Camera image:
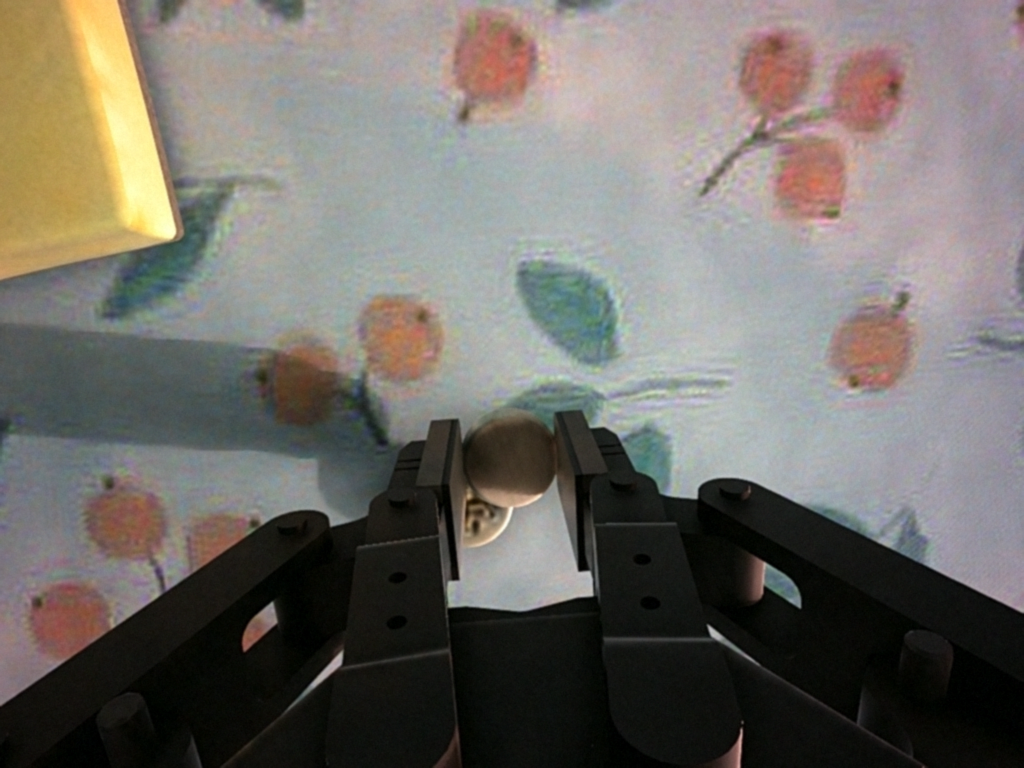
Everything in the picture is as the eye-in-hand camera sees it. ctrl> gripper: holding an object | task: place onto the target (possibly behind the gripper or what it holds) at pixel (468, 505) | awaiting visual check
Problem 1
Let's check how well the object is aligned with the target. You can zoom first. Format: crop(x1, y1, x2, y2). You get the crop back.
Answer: crop(360, 260, 730, 630)
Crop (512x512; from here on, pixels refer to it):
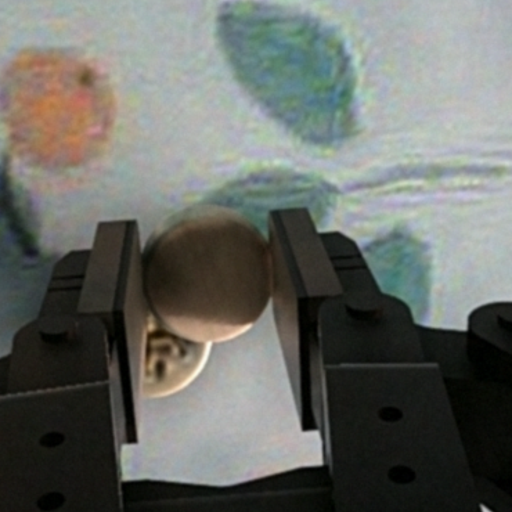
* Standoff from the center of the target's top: 2.7 mm
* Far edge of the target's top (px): [160, 398]
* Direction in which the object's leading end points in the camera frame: [-0.02, -0.17, 0.98]
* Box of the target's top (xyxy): [88, 280, 211, 398]
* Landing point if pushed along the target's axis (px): [205, 261]
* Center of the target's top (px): [149, 340]
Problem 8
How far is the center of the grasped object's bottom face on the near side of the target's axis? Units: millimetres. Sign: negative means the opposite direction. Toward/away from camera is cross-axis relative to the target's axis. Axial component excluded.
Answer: 13.1
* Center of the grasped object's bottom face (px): [206, 265]
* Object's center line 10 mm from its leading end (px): [207, 280]
